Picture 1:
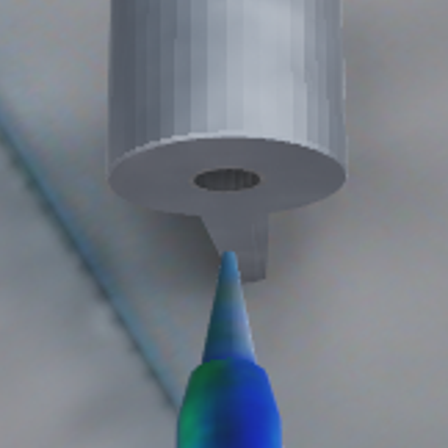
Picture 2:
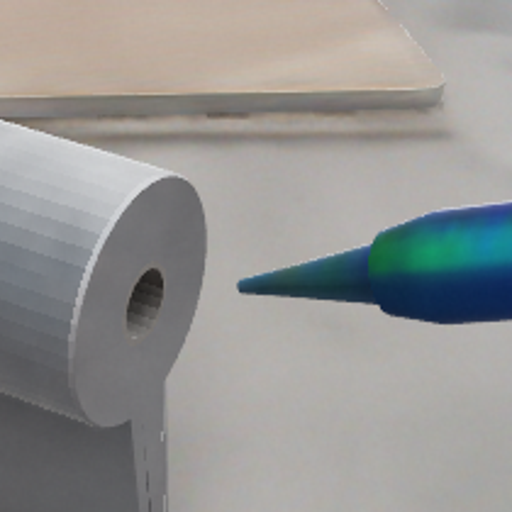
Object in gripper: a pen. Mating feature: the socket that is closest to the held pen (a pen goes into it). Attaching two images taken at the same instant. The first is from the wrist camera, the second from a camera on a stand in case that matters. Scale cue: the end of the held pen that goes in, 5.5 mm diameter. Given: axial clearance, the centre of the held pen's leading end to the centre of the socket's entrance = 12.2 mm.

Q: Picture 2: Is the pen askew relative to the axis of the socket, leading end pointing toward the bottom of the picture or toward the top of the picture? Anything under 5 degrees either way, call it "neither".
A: down
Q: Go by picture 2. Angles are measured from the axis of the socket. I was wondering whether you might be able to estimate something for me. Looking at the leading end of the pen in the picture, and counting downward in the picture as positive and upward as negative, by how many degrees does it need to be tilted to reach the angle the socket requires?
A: -19°
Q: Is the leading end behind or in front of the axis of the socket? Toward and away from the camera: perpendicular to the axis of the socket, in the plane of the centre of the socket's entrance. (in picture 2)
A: in front
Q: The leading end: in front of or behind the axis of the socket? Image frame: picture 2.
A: in front
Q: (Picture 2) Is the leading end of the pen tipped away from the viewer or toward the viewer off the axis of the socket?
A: away
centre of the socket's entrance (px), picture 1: (227, 180)
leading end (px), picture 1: (228, 254)
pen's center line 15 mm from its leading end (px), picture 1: (228, 354)
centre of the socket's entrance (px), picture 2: (145, 303)
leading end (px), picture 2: (241, 286)
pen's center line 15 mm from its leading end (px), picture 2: (359, 275)
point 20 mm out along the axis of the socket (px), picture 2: (301, 356)
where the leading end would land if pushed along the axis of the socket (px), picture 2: (144, 255)
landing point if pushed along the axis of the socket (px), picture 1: (227, 162)
